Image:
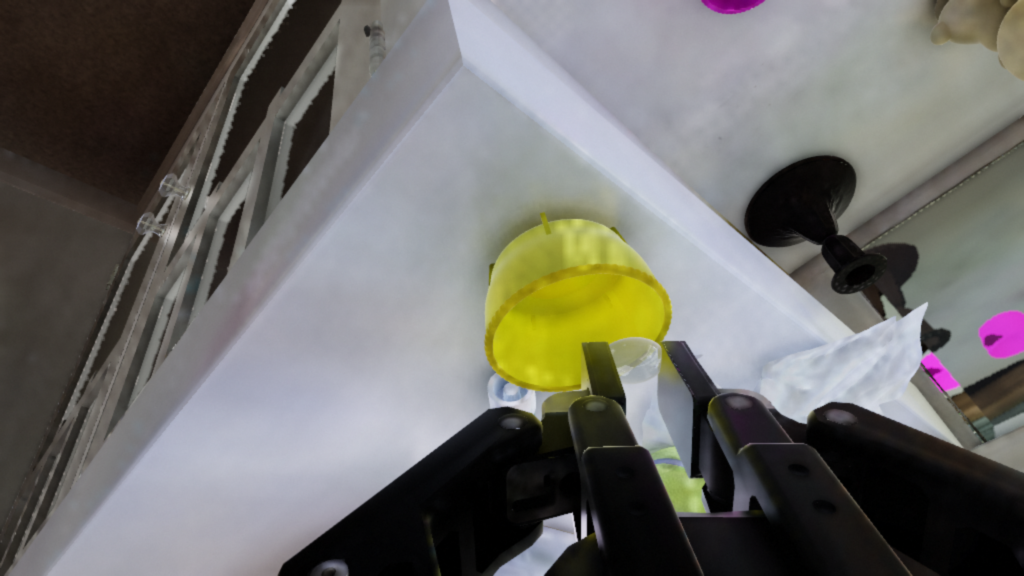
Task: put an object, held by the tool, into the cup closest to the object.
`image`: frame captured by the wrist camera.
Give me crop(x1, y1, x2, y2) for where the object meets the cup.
crop(360, 110, 750, 500)
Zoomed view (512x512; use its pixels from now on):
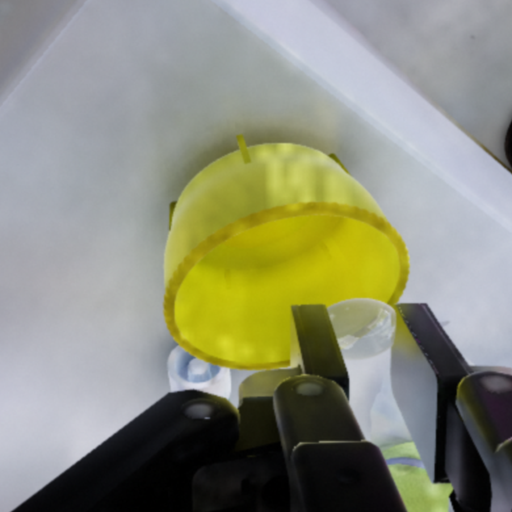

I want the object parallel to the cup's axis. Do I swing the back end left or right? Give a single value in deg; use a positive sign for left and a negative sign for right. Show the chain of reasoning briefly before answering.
Leading end at (355,319)
10 mm back along its center line: (361,357)
If it were straight, that would be at (369,355)
The difference has a component of 8.1 px left
At about 4.71 px/mm, that's 8.1 / 4.71 = 1.7 mm
Its back end leans asin(1.7 / 10) = 10° that way, so its leading end points right
So: -10
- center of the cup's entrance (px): (288,298)
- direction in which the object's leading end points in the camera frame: [0.00, -0.76, 0.65]
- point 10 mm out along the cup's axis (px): (299,332)
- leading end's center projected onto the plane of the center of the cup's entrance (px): (341,282)
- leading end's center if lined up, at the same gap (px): (300,336)
